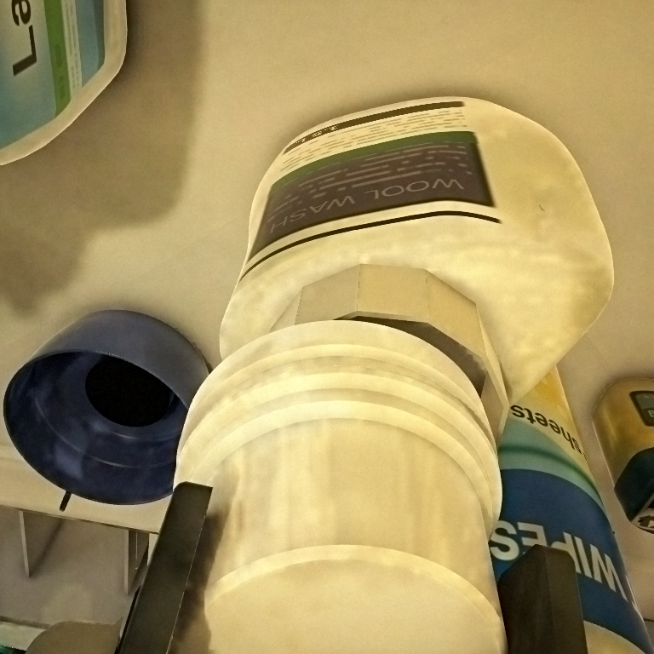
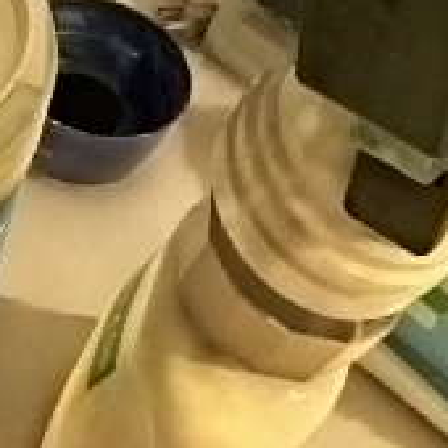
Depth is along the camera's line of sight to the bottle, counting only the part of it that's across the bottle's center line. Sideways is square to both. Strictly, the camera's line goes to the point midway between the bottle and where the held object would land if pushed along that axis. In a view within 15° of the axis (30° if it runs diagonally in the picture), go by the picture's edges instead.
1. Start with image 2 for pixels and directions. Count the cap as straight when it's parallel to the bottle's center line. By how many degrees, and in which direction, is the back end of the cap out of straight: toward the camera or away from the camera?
4°, toward the camera

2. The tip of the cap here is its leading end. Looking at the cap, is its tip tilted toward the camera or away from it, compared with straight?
away

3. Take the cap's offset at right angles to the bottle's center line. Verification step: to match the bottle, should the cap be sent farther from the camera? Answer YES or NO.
NO

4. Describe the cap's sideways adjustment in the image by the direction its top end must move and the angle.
Left, 3°

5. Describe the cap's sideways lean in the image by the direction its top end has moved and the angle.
Right, 3°
